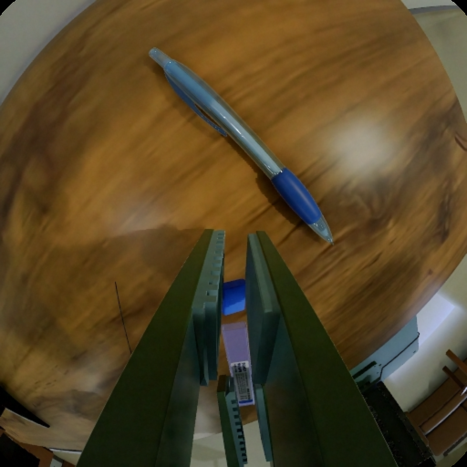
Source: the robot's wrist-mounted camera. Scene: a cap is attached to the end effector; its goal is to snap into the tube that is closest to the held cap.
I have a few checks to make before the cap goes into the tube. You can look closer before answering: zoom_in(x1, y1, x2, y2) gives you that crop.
zoom_in(170, 270, 270, 370)
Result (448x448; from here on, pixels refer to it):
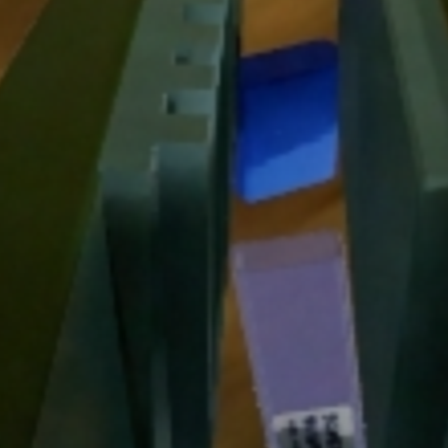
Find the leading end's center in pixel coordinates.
(282, 181)
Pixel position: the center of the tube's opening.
(286, 252)
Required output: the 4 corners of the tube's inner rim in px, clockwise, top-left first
(235, 246), (334, 231), (339, 257), (237, 272)
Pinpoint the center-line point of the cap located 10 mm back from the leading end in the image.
(286, 87)
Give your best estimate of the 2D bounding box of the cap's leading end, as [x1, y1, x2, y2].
[226, 157, 337, 206]
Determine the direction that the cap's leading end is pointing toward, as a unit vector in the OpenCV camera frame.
[-0.03, 0.95, 0.30]
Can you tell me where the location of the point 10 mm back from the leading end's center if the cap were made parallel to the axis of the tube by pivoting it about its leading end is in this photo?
(268, 89)
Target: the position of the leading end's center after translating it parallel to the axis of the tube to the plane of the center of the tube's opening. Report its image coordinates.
(292, 251)
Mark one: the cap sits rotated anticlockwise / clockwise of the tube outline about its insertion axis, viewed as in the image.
anticlockwise
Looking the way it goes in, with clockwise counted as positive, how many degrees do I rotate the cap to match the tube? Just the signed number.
+23
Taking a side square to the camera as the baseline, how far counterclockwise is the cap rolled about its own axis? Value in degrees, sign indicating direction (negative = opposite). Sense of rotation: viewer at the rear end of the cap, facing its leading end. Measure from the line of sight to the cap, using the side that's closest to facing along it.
29
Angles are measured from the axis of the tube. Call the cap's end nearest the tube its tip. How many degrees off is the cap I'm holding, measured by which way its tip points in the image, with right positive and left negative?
-8°
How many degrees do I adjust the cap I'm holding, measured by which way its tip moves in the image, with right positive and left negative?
8°
